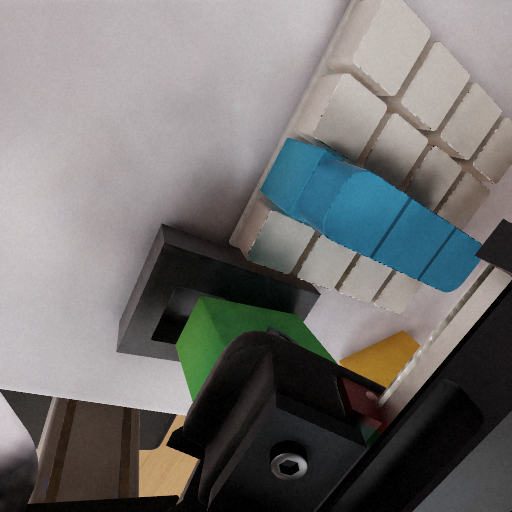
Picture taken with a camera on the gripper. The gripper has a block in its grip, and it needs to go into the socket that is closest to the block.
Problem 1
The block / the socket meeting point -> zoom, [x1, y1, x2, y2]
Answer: [80, 170, 380, 470]
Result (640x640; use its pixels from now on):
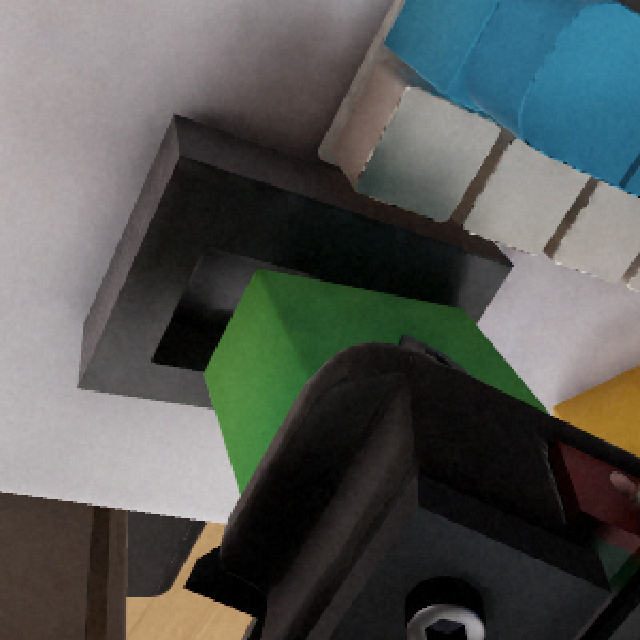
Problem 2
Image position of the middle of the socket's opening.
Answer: [304, 334]
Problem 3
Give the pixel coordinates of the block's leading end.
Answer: [344, 338]
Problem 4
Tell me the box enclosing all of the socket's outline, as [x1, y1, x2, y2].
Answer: [150, 245, 439, 403]
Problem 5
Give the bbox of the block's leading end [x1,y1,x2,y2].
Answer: [201, 266, 464, 394]
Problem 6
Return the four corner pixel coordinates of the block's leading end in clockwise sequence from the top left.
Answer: [256, 266], [464, 308], [411, 394], [201, 374]
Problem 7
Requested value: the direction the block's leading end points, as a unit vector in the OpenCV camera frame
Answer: [-0.41, -0.47, 0.78]
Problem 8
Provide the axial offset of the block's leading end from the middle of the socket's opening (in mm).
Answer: 7 mm
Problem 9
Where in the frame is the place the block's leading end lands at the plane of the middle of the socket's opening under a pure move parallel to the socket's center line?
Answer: [336, 319]
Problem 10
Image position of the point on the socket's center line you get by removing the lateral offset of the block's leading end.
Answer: [311, 353]
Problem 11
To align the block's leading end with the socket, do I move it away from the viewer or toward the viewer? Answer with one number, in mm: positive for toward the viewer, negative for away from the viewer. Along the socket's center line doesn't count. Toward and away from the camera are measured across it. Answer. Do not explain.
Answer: 0
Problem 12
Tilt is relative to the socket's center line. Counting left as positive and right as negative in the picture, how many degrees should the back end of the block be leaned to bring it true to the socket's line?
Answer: 5°
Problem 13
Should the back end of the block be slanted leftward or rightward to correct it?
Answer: It should be slanted leftward.
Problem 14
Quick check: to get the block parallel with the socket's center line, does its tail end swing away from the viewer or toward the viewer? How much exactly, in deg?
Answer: toward, 5 deg
